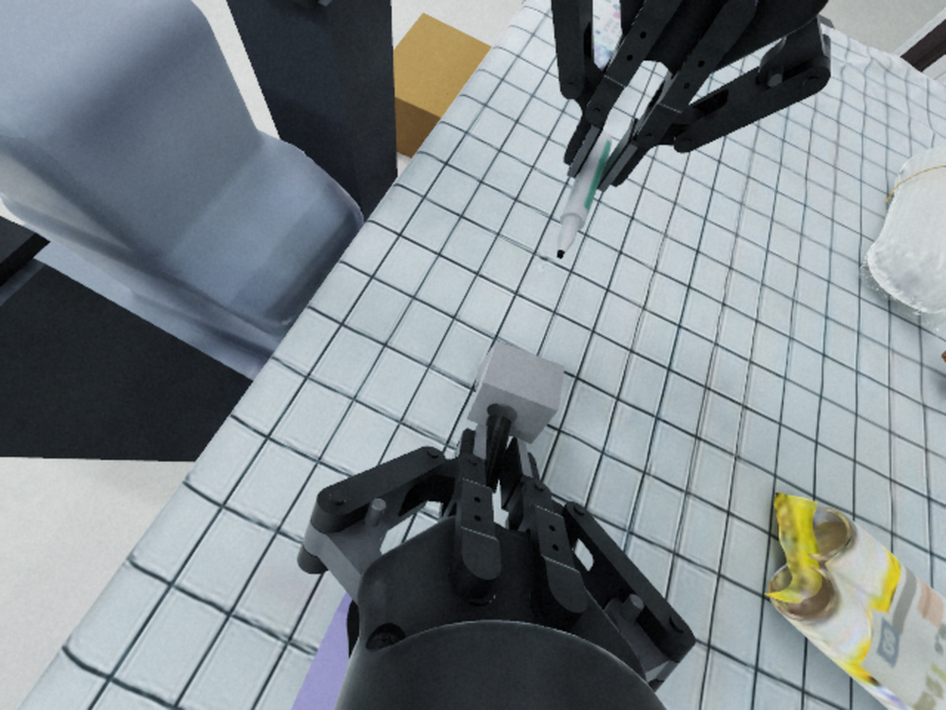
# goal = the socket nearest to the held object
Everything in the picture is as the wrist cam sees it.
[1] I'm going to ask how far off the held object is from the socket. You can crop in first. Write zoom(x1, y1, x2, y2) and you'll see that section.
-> zoom(430, 380, 580, 530)
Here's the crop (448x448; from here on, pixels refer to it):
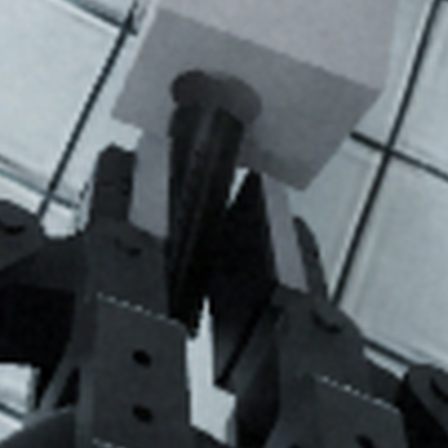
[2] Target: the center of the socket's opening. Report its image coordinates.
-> (215, 99)
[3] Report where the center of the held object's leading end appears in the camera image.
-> (208, 123)
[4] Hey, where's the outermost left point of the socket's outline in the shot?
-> (170, 86)
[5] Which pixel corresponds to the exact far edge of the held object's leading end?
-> (203, 140)
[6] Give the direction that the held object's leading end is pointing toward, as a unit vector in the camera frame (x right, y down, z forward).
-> [0.27, -0.76, 0.60]
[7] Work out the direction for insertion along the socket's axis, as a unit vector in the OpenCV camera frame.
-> [0.27, -0.69, 0.68]
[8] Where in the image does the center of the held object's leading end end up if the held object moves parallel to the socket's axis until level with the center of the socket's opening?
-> (210, 116)
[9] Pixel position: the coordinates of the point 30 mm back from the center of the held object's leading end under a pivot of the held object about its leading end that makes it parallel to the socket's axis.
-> (172, 256)
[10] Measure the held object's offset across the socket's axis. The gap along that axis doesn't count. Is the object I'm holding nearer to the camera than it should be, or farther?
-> It's farther than it should be.
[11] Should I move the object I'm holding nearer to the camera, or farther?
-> I should move it nearer.
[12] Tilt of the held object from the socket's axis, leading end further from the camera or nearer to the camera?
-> Nearer
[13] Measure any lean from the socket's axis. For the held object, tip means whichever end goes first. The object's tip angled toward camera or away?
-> toward
